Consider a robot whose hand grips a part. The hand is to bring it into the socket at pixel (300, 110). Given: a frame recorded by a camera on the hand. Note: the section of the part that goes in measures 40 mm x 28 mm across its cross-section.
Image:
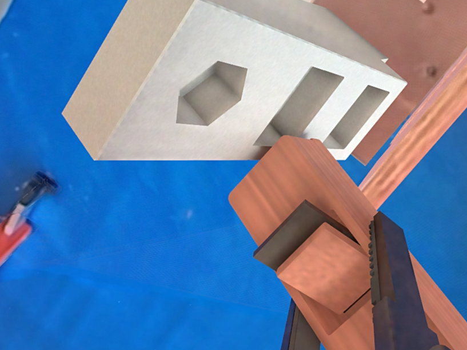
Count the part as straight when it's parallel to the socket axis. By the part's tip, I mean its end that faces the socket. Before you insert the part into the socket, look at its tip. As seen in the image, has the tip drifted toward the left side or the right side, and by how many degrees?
The right side, 5 degrees
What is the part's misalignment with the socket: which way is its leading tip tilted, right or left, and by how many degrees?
Right, 5 degrees
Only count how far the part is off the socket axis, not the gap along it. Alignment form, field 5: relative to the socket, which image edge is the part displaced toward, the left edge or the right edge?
Left edge
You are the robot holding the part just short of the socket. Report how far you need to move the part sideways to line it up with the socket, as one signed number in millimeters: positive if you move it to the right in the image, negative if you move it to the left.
+24.8 mm
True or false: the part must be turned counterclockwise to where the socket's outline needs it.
True
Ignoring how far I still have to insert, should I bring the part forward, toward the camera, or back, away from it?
I should bring it forward.
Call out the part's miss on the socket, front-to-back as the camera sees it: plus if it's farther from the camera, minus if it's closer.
+15.4 mm
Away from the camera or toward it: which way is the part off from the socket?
away
